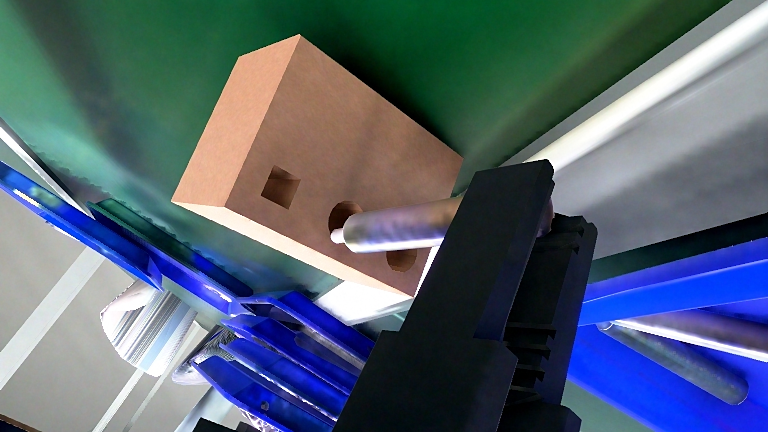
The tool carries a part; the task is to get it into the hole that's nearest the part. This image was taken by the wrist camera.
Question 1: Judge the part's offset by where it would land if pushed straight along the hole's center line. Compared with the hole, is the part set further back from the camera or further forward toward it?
Further forward
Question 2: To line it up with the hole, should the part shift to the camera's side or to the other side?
the other side
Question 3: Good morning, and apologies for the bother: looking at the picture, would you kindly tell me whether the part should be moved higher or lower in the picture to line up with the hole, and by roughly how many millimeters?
Higher, by 4.4 mm
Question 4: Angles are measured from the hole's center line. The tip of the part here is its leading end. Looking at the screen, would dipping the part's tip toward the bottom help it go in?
No
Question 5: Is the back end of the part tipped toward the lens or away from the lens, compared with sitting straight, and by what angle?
Away from the lens, 4°
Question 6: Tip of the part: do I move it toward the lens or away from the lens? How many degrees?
Away from the lens, 4°
